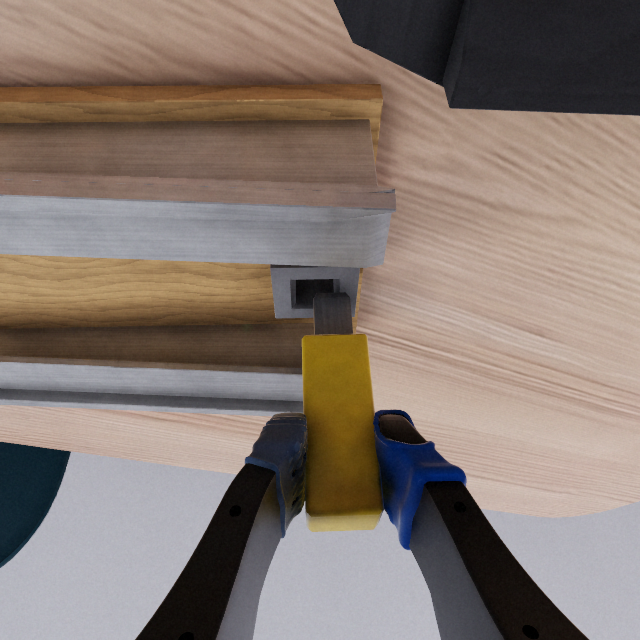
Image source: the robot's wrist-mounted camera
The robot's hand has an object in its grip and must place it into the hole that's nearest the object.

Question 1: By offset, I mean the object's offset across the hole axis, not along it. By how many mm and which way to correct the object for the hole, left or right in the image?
5.2 mm left
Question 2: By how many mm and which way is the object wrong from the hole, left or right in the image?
5.2 mm right
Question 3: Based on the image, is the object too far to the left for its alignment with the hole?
No
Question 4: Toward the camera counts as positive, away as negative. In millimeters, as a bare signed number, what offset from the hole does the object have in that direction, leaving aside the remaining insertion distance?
-3.4
